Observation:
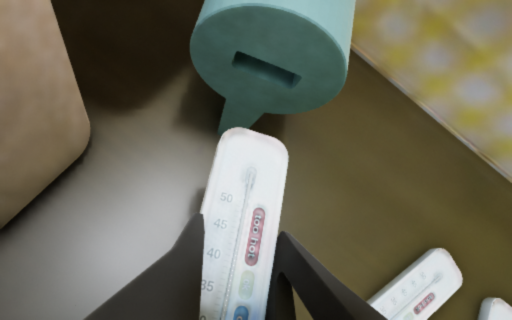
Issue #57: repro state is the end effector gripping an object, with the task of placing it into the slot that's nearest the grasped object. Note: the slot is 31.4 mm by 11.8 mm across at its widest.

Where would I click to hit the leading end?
(255, 136)
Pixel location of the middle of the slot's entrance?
(266, 71)
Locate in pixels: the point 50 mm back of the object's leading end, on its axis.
(231, 255)
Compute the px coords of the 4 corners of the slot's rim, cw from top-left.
(236, 50), (303, 76), (292, 90), (229, 66)
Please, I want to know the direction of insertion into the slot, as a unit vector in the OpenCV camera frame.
[0.20, -0.90, 0.39]
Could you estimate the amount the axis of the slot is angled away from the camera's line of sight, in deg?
52 deg
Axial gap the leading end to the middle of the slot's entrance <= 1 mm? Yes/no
No
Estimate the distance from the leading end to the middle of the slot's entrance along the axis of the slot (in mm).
30.5 mm
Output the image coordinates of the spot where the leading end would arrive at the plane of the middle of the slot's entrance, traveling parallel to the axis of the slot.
(269, 79)
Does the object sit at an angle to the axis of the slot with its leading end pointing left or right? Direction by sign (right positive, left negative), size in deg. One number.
-1
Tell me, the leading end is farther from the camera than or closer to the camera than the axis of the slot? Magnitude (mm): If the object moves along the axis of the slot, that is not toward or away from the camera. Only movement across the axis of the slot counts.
Farther, 5.1 mm
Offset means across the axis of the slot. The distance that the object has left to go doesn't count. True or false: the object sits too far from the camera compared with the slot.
True
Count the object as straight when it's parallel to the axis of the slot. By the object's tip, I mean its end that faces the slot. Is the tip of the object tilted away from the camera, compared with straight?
Yes
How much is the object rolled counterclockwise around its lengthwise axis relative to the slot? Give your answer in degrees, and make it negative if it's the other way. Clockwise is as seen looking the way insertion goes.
+1
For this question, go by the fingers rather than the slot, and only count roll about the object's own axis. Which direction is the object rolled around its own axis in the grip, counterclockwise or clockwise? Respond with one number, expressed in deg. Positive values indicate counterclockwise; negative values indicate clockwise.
+2
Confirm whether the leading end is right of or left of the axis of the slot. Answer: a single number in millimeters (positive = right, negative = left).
+2.3
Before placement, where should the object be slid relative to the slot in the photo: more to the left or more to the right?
It should be slid more to the left.
